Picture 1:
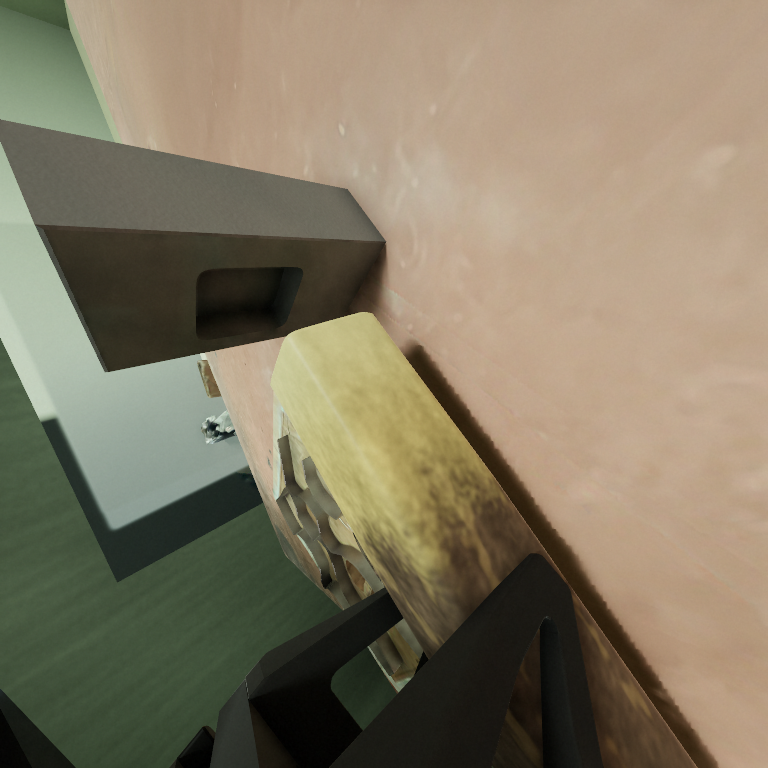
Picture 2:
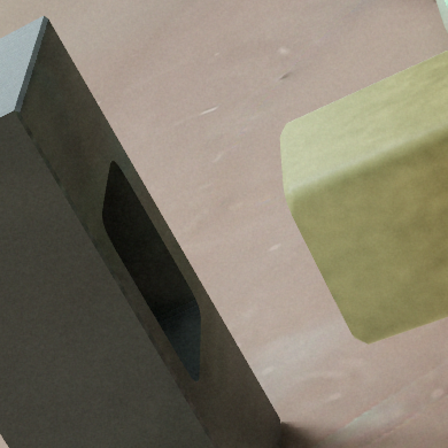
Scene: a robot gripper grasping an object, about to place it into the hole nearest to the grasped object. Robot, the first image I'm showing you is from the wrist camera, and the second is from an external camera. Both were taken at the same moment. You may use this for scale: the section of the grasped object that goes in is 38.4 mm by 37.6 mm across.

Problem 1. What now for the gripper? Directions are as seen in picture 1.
Swing the object's tail end 3° towards the camera, pivoting on its leading end. Twist it 4° clockwise, as seen from its tail end. Shift the object 14.3 mm left and 1.2 mm away from the camera. Then push it straight in.
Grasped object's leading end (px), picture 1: (317, 345)
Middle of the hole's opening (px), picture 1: (250, 304)
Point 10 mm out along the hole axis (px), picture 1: (261, 324)
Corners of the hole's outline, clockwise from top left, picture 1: (195, 269), (306, 266), (285, 326), (196, 342)
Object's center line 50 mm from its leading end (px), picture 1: (389, 456)
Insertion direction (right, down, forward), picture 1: [-0.53, -0.82, 0.19]
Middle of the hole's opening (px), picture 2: (153, 268)
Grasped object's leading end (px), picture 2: (315, 236)
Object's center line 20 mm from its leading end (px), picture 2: (410, 198)
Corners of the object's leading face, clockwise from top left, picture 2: (274, 124), (346, 266), (358, 354), (280, 201)
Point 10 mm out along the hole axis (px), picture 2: (198, 246)
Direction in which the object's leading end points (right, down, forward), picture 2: [-0.88, 0.38, 0.29]
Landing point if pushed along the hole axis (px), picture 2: (182, 298)
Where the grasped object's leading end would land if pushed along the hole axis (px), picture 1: (282, 287)
